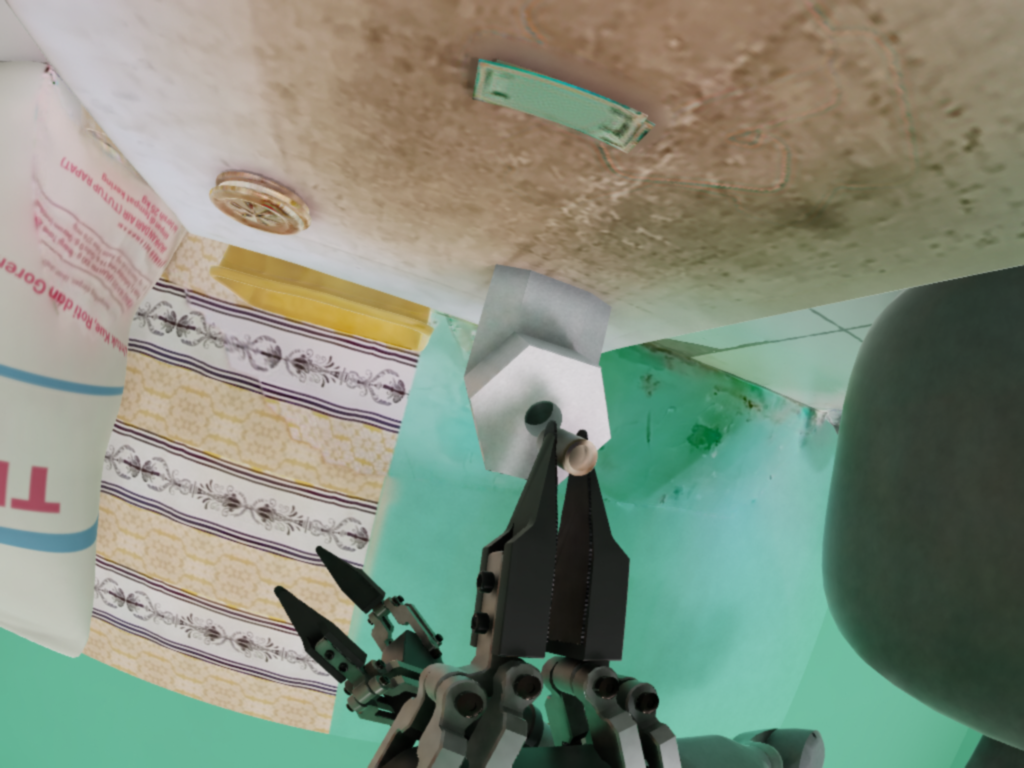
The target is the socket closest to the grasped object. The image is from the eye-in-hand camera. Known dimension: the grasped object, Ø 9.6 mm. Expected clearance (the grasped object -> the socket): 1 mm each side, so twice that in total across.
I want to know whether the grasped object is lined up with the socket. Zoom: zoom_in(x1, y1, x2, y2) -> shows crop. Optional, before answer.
zoom_in(450, 380, 600, 530)
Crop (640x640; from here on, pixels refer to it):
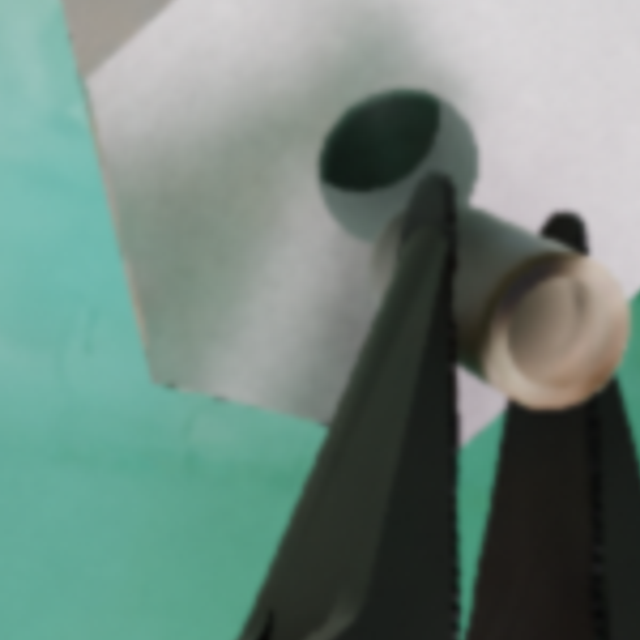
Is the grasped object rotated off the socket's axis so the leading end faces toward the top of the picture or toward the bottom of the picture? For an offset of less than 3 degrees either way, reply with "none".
down
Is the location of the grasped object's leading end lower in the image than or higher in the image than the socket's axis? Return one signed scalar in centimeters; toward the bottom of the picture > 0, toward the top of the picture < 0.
0.48
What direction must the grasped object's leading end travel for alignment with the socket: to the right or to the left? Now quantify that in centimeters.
0.10 cm left
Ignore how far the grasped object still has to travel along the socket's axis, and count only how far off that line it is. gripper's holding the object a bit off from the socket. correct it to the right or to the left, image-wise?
to the left
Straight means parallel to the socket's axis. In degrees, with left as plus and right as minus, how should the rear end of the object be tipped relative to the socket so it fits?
+8°
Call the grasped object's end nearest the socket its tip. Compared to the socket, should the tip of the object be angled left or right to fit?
Right.
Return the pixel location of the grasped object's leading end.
(432, 265)
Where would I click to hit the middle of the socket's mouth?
(399, 168)
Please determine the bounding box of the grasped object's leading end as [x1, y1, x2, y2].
[366, 195, 497, 333]
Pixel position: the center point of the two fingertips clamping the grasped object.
(498, 180)
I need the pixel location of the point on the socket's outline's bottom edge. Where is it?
(397, 247)
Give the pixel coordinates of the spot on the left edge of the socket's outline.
(317, 172)
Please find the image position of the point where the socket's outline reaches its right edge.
(480, 164)
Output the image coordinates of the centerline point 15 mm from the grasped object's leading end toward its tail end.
(522, 313)
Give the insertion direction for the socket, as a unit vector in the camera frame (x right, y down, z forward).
[-0.15, -0.23, 0.96]
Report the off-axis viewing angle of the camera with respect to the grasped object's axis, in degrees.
24
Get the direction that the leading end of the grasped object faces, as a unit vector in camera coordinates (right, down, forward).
[-0.29, -0.09, 0.95]
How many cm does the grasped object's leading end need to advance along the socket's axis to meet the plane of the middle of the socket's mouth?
0.64 cm
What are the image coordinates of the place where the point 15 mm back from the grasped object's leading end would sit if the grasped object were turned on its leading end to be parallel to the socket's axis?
(487, 349)
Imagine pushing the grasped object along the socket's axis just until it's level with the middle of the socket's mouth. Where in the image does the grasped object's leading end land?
(412, 233)
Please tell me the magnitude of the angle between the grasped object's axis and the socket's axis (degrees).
12
